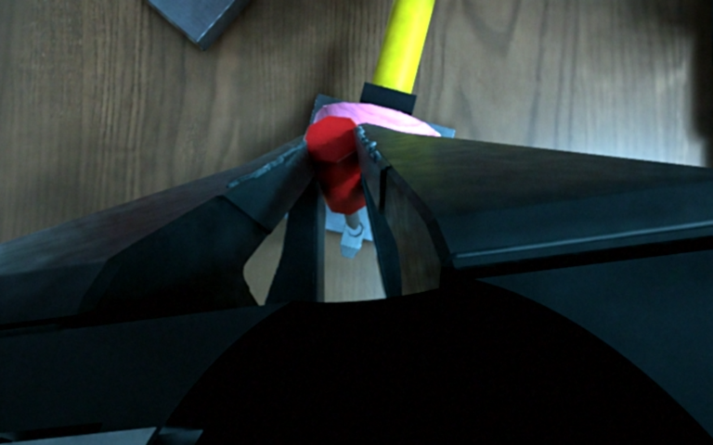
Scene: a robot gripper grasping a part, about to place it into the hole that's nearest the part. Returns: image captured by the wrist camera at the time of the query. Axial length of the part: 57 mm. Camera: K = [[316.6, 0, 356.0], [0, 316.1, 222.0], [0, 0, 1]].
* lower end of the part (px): (354, 227)
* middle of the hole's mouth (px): (354, 228)
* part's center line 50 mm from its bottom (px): (336, 153)
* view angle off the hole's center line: 1°
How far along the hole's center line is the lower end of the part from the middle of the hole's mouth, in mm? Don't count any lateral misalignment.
Unclear when looking along the axis: probably 22 to 40 mm. A look from the side would help.
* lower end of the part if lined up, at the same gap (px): (353, 226)
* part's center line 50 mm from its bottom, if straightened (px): (353, 222)
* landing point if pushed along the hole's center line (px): (355, 229)
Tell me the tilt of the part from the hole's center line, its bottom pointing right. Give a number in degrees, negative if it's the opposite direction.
+5
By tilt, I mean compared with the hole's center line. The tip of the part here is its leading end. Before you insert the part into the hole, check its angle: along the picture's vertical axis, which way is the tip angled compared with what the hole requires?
Down
